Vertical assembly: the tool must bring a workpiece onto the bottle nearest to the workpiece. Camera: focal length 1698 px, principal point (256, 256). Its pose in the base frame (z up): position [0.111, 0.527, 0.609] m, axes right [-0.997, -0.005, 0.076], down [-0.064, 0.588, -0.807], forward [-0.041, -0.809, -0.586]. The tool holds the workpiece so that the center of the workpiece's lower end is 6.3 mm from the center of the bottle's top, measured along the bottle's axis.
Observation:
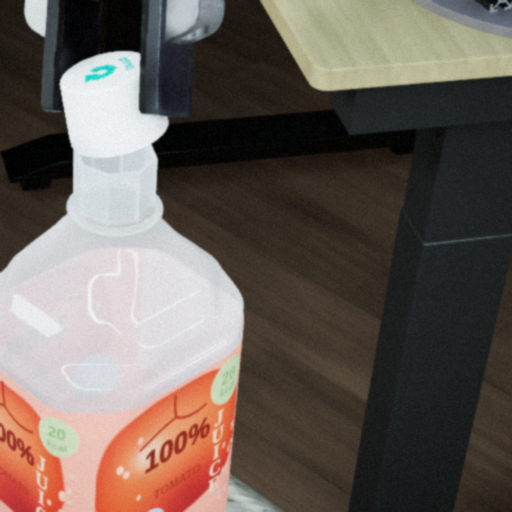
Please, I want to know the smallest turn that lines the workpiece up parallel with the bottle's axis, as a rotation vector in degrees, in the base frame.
[-5, -16, 0]

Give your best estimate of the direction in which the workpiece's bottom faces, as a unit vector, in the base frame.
[-0.27, 0.09, -0.96]

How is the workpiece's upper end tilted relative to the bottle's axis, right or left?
left

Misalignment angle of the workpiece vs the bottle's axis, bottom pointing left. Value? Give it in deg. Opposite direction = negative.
-15.6

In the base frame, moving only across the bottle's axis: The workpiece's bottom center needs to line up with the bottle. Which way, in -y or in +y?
+y

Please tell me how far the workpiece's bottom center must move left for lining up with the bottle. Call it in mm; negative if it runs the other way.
+1.4

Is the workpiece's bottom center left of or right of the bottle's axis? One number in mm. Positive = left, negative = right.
-1.4

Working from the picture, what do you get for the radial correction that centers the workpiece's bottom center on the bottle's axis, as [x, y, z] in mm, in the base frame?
[1.3, 2.3, 0.0]

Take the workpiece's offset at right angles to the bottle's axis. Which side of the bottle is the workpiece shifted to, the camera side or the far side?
The far side, 2.2 mm.

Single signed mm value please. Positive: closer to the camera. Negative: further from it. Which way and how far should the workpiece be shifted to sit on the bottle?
2.2

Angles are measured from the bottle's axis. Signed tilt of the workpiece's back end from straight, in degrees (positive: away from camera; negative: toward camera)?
+6.4°

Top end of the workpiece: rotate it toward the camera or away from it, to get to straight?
Toward

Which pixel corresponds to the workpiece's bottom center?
(120, 133)

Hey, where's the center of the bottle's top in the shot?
(115, 153)

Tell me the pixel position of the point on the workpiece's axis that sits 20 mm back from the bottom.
(105, 79)

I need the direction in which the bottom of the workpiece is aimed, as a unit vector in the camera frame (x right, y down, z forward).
[0.20, 0.84, 0.50]

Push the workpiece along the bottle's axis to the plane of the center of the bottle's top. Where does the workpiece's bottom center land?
(119, 150)

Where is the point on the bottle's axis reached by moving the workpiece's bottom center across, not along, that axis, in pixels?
(116, 137)

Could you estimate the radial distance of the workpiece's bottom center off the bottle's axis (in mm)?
2.6 mm
